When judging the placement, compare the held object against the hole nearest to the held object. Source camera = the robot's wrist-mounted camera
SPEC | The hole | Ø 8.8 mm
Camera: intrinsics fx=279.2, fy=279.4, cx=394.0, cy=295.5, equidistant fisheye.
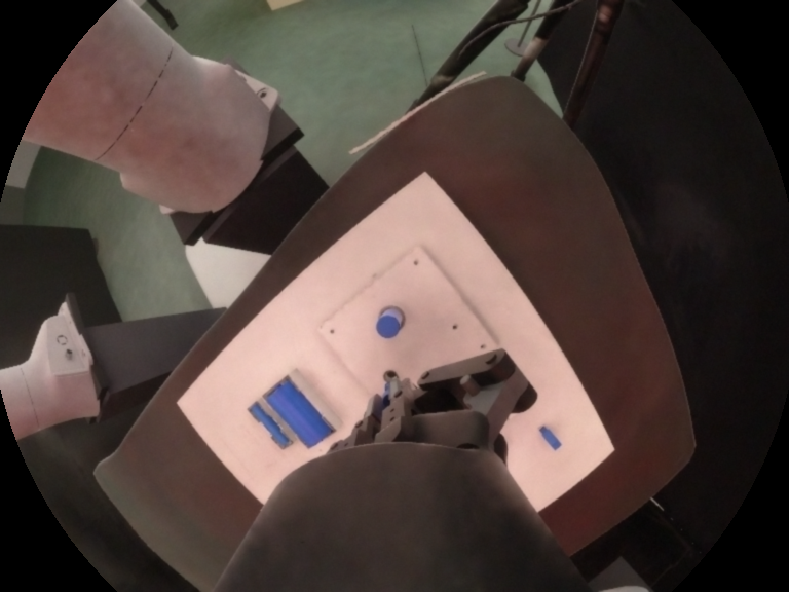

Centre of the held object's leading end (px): [390, 386]
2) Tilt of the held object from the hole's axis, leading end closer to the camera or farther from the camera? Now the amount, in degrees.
Hard to tell from this view: somewhere between 30.0 degrees closer and 45.0 degrees farther. I'd look again from closer, or from another side.
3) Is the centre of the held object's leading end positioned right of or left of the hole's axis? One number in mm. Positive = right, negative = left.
1
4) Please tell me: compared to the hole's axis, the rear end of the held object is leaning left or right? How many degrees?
Unclear from this view: probably between 12.0 degrees left and 63.0 degrees right. A closer look or another angle would help.
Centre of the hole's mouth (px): [391, 376]
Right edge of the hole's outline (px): [396, 377]
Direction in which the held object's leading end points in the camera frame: [-0.06, -0.04, 1.00]
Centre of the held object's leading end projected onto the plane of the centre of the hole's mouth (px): [391, 376]
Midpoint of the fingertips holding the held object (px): [392, 401]
